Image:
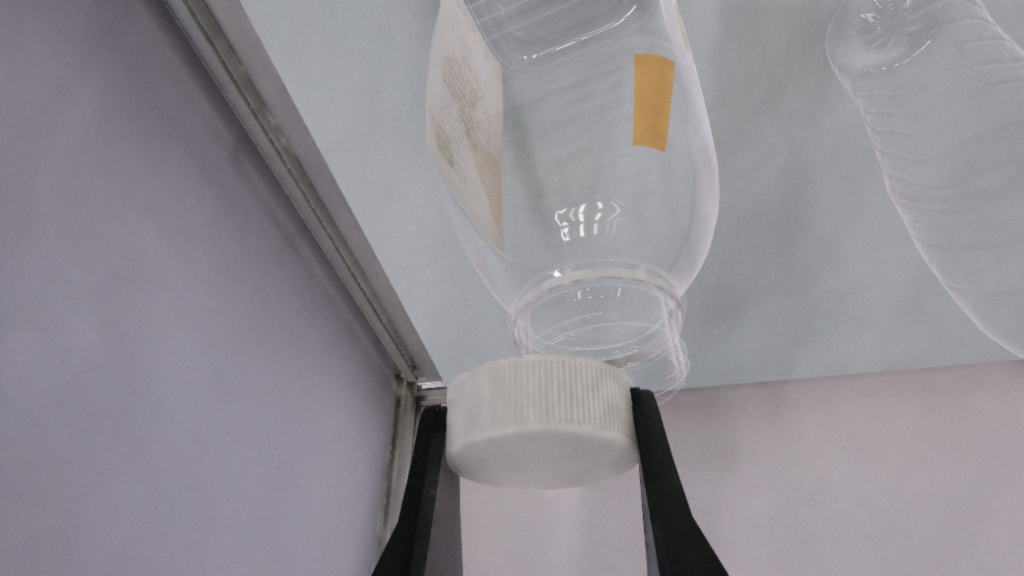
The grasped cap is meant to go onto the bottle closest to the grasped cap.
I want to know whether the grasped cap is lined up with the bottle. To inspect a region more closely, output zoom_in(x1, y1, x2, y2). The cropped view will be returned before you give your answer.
zoom_in(320, 36, 860, 576)
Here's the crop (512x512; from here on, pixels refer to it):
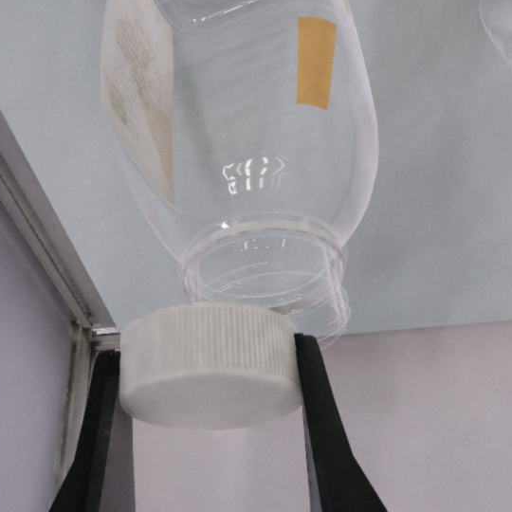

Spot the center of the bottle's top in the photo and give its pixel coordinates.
(269, 331)

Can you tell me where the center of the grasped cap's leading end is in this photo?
(209, 341)

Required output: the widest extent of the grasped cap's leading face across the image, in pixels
177 px

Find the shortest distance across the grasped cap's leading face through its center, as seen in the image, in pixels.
73 px

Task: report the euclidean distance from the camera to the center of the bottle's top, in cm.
14.0 cm

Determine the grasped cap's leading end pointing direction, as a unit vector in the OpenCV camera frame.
[-0.01, -0.83, 0.56]

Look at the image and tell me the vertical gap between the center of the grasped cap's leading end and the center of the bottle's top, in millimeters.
2 mm

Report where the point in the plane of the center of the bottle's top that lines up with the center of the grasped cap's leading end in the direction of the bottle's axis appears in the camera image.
(208, 333)

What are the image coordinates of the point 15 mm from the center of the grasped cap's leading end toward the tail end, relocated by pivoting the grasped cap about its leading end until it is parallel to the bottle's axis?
(211, 401)

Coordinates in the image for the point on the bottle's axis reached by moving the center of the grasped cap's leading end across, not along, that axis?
(270, 339)

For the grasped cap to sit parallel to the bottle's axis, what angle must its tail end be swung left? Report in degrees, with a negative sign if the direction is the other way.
-0.8

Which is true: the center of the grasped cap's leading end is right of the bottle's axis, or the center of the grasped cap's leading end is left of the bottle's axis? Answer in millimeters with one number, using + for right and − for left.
-15

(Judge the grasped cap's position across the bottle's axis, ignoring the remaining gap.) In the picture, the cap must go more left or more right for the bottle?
More right

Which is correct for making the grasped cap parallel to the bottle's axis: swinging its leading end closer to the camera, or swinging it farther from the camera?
farther

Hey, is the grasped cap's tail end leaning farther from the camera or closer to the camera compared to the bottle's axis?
farther
